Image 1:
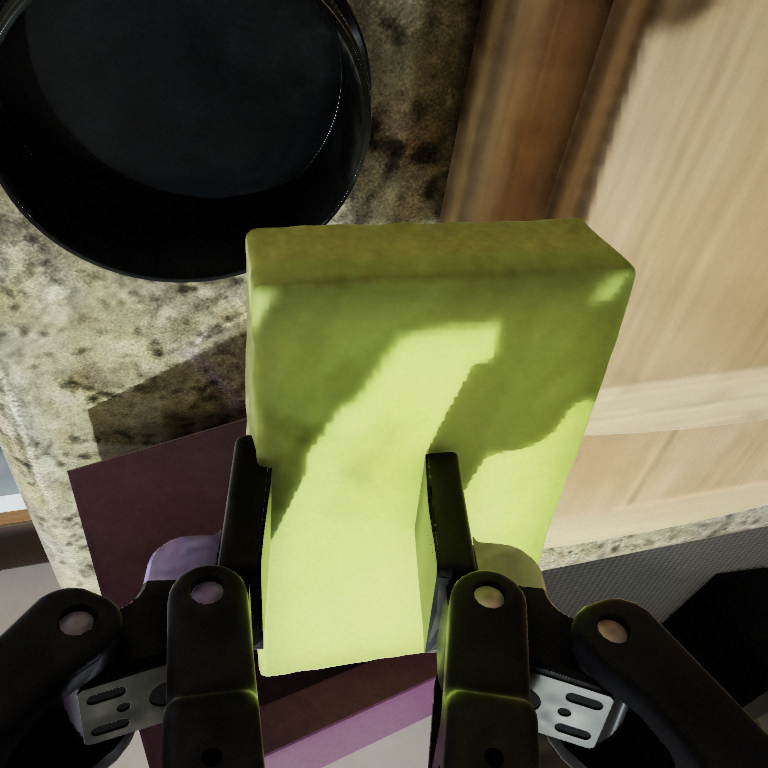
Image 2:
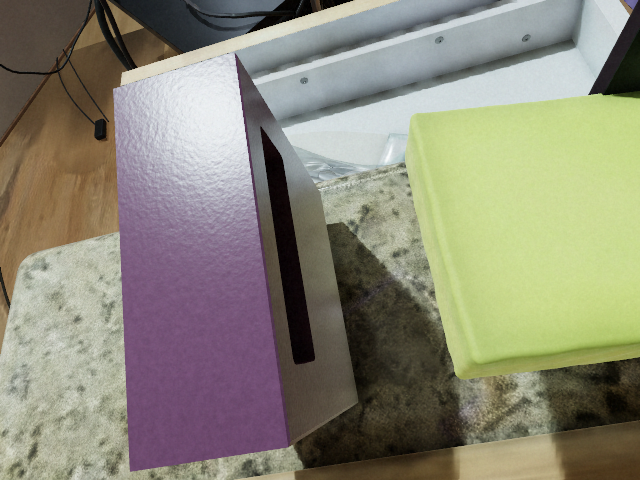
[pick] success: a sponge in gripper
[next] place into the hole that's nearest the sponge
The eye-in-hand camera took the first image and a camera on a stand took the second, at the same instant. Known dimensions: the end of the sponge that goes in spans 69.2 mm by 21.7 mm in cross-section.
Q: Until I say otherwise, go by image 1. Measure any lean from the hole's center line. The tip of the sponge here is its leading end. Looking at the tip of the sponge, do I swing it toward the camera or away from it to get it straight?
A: Away
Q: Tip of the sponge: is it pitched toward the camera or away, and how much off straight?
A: Toward, 10°
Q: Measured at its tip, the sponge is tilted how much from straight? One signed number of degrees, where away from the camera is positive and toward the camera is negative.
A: -10°
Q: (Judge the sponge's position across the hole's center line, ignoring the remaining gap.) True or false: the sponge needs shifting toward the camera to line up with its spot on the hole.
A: False
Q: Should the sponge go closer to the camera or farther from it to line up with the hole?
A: Farther
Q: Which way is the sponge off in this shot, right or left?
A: It's off to the right.
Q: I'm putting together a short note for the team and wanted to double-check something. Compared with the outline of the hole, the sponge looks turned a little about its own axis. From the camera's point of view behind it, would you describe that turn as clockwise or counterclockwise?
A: Clockwise
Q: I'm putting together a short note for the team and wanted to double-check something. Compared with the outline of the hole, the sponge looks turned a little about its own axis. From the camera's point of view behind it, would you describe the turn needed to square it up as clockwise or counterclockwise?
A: Counterclockwise
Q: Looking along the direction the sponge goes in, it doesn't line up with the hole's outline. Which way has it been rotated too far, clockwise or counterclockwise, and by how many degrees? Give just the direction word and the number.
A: clockwise 13
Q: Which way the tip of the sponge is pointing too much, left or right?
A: It points too much to the right.
